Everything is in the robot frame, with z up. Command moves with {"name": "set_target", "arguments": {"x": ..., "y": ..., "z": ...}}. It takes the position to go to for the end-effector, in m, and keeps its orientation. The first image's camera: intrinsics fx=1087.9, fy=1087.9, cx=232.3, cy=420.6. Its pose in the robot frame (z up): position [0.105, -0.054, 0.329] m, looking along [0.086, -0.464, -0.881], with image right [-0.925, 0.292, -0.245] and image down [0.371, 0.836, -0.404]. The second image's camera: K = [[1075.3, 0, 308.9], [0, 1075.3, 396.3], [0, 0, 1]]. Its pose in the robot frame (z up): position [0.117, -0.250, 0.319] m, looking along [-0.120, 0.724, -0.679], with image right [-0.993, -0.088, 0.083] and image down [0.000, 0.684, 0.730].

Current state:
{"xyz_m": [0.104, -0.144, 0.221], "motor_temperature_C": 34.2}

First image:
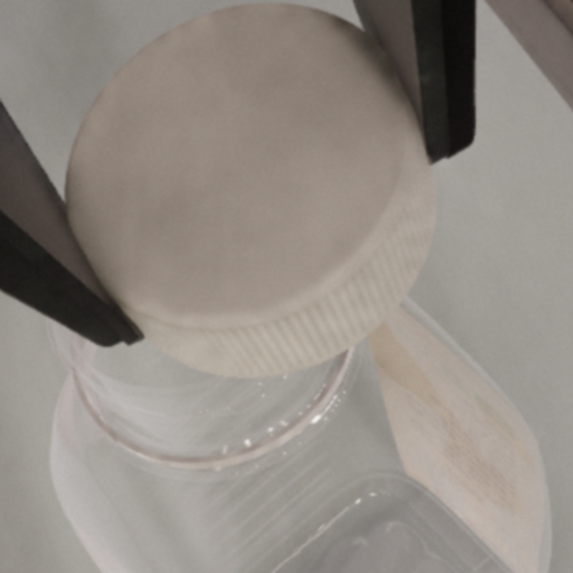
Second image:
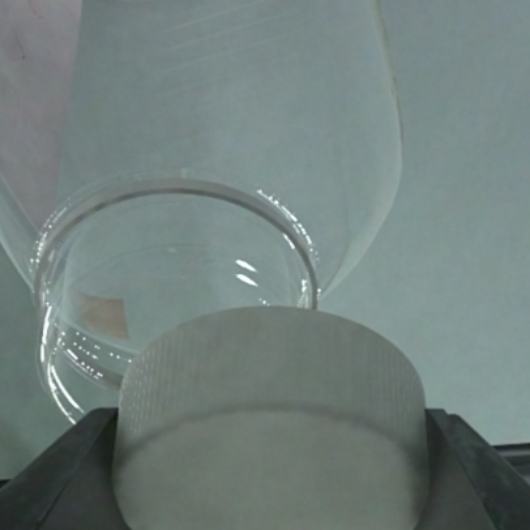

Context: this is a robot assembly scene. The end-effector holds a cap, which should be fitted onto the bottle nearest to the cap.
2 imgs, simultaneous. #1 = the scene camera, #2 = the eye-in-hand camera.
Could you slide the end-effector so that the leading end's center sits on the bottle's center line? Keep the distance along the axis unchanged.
{"name": "set_target", "arguments": {"x": 0.117, "y": -0.146, "z": 0.221}}
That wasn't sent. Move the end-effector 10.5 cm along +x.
{"name": "set_target", "arguments": {"x": 0.209, "y": -0.144, "z": 0.221}}
